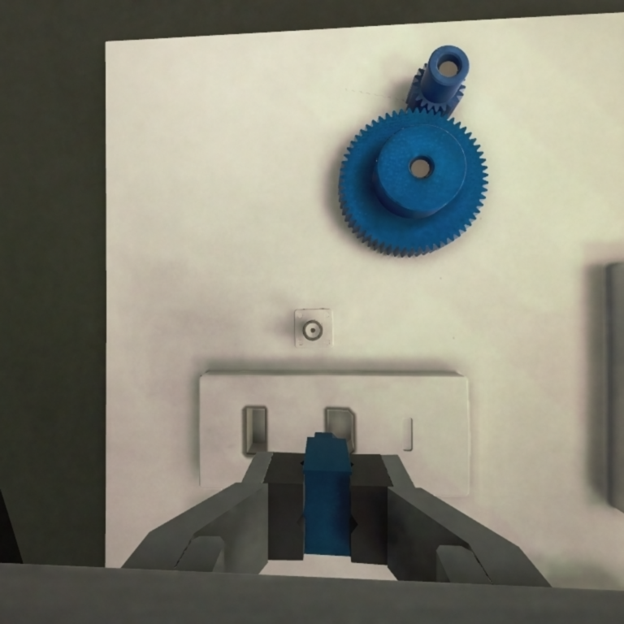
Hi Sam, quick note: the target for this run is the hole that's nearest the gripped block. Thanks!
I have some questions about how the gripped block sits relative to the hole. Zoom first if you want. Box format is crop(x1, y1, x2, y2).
crop(200, 350, 400, 550)
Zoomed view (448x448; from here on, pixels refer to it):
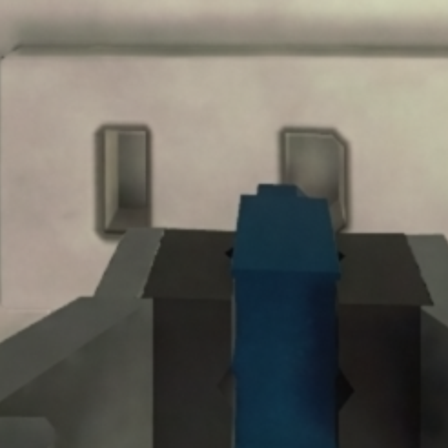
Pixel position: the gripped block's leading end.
(283, 238)
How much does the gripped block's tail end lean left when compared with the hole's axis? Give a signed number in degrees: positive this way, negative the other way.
0
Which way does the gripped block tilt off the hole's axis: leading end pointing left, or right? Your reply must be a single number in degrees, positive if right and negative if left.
0
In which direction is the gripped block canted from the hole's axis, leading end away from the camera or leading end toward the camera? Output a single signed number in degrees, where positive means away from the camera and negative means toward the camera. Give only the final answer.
-1
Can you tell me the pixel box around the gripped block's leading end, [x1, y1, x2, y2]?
[256, 183, 310, 294]
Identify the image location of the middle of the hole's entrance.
(315, 185)
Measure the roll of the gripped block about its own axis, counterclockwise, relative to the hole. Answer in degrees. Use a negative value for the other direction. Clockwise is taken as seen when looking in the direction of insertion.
-1
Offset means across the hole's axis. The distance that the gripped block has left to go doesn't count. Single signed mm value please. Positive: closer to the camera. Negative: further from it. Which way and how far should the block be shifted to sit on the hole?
-4
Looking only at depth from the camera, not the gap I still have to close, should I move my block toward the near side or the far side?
Toward the far side.
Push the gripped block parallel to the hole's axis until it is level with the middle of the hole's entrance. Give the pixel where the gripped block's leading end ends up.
(283, 168)
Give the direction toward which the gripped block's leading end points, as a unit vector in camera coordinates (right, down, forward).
[0.04, -0.02, 1.00]
